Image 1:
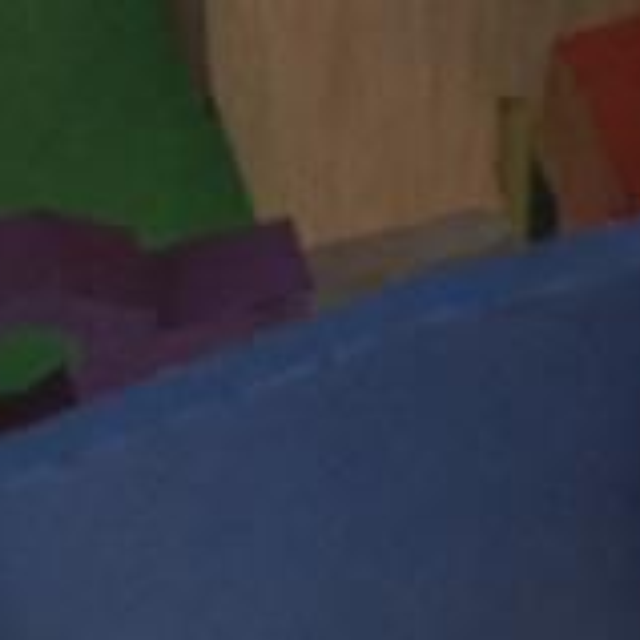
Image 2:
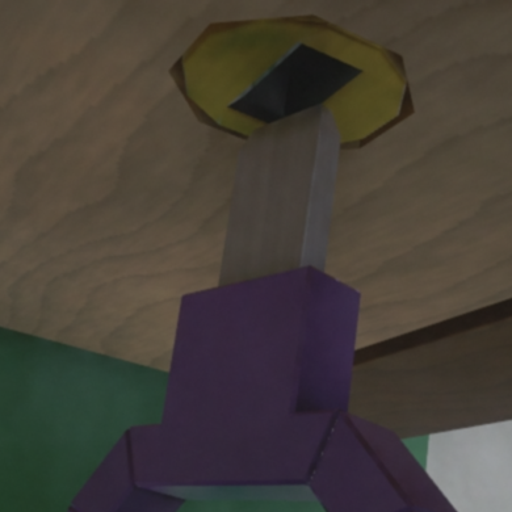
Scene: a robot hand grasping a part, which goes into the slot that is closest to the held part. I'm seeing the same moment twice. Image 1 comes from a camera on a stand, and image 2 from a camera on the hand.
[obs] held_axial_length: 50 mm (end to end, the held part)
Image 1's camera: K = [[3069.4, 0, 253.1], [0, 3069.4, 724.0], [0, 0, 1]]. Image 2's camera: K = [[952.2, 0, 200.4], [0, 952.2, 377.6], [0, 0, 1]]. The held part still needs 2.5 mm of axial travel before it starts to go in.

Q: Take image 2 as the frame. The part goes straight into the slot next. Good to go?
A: Not yet. Turn the part 16 degrees counterclockwise, as seen from its rear end. Then guide it straight in.
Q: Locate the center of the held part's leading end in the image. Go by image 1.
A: [509, 245]
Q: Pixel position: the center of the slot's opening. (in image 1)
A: [541, 232]
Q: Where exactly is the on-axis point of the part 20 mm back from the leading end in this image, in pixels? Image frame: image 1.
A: [229, 312]
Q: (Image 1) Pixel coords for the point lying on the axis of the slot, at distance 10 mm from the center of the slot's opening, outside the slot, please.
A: [402, 266]
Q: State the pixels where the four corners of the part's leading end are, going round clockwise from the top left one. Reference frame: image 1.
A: [512, 204], [522, 235], [506, 285], [496, 255]
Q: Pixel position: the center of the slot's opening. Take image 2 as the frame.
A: [291, 89]
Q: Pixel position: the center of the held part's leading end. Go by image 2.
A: [291, 118]
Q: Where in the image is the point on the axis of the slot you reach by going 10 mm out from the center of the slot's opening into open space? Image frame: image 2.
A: [273, 201]
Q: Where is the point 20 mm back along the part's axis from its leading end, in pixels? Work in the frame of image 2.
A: [259, 351]
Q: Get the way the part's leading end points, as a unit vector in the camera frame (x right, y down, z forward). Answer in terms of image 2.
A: [0.15, -0.96, 0.25]
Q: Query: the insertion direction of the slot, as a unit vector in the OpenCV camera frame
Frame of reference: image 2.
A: [0.16, -0.96, 0.24]
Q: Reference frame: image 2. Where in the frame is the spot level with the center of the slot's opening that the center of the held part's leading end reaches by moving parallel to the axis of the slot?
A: [296, 91]
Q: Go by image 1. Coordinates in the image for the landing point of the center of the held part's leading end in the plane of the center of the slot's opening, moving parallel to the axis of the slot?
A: [543, 237]
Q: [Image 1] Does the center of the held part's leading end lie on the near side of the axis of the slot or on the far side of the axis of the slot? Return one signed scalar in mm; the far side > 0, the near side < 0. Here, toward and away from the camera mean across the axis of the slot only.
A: -0.3
